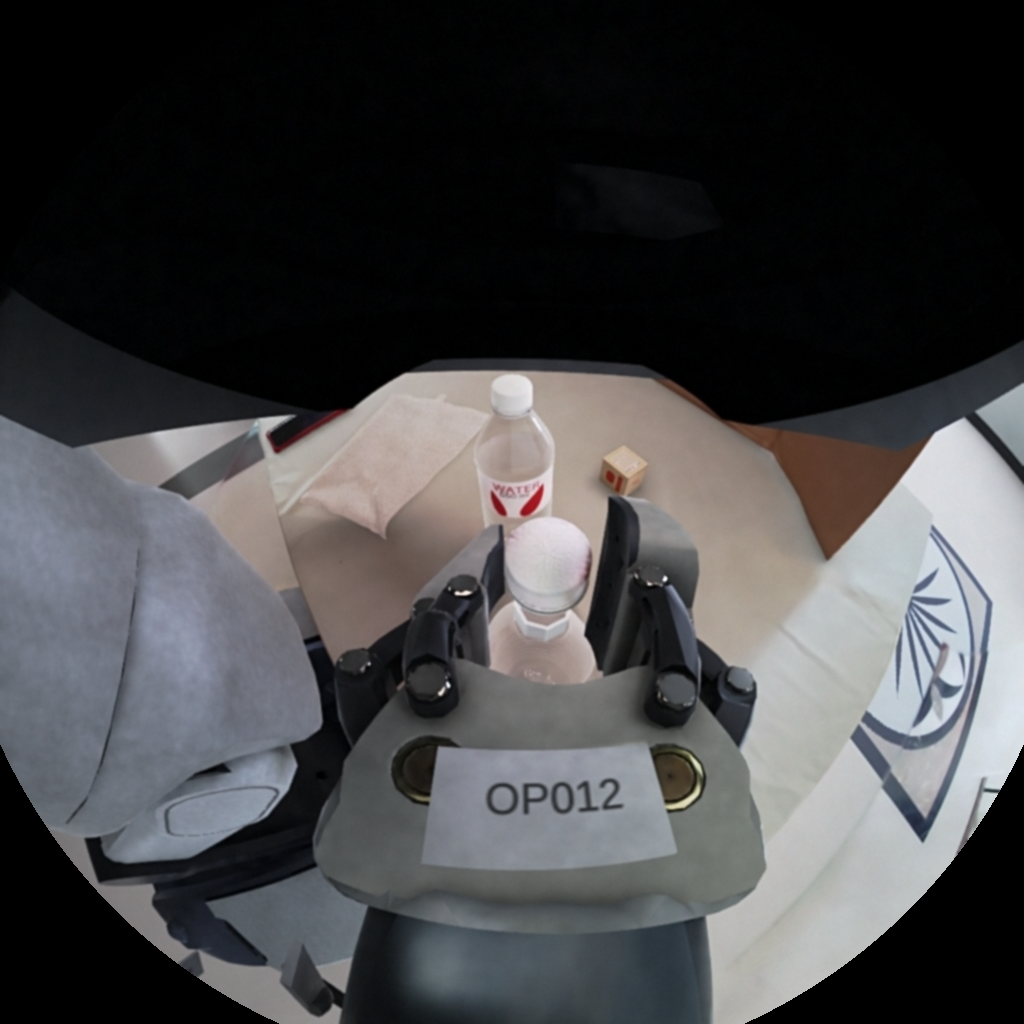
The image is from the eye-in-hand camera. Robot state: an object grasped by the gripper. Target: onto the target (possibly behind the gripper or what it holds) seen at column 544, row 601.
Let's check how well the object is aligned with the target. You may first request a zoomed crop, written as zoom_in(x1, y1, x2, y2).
zoom_in(460, 530, 620, 690)
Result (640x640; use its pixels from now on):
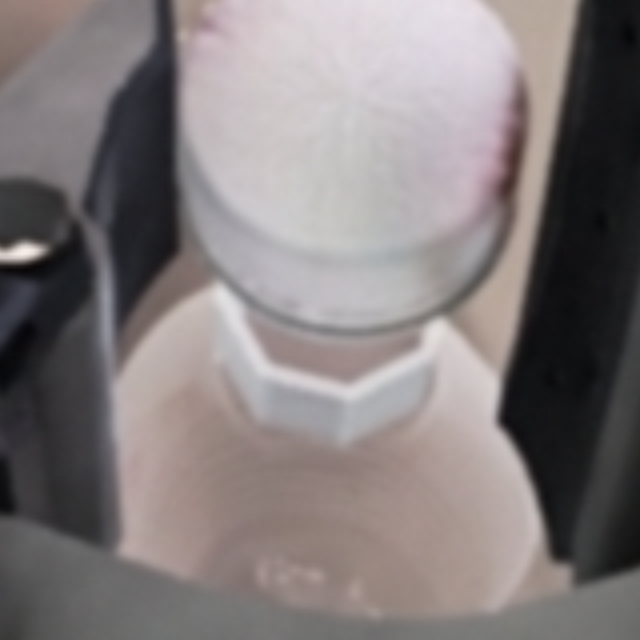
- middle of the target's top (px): [336, 286]
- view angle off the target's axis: 25 degrees
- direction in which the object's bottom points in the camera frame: [0.04, 0.54, 0.84]
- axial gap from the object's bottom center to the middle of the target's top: 27.3 mm
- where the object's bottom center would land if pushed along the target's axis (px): [336, 294]
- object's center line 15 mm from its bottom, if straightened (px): [359, 101]

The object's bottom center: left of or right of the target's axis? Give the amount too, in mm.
right, 0.1 mm

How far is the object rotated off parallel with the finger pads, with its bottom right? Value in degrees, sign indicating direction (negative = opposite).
0

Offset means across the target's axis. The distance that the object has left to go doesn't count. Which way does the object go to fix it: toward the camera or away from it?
Away from the camera, 0.9 mm.

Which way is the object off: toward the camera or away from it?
Toward the camera, 0.9 mm.

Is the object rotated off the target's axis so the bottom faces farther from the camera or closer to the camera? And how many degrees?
farther, 5 degrees

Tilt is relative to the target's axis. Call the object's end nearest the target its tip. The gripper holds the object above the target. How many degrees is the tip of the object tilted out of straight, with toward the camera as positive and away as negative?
-5°
